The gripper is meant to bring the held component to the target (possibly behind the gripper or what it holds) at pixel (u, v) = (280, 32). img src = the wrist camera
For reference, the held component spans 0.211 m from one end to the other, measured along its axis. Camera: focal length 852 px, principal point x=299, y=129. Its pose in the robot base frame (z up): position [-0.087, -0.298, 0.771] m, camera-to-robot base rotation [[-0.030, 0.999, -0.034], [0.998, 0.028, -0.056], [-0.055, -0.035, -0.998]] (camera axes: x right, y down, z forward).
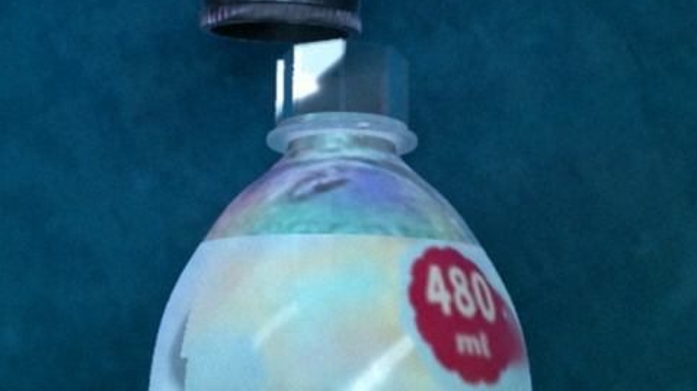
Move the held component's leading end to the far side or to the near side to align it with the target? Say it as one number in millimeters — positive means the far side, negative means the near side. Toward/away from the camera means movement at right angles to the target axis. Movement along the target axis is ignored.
-4.6

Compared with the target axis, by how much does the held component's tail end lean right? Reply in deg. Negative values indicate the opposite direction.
0.4

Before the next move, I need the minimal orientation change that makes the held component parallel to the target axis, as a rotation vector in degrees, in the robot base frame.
[0, 12, -1]

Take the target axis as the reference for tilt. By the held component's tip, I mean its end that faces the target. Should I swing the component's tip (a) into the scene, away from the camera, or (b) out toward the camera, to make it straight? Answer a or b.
b

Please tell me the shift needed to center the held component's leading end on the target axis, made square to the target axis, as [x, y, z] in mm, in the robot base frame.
[0.0, -12.2, 5.2]

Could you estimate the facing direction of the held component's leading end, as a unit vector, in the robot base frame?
[-0.98, -0.02, -0.20]

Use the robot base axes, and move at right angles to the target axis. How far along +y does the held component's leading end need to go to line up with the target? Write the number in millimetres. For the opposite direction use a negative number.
-12.2

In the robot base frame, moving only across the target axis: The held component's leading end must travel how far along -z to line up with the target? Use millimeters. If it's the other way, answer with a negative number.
-5.2

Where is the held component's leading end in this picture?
x=342, y=60

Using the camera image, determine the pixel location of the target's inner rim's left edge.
x=209, y=30

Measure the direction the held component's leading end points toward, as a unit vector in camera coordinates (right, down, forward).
[0.02, -0.97, 0.24]

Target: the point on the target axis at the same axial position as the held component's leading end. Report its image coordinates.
x=279, y=56

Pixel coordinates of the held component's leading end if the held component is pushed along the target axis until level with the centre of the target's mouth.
x=343, y=38
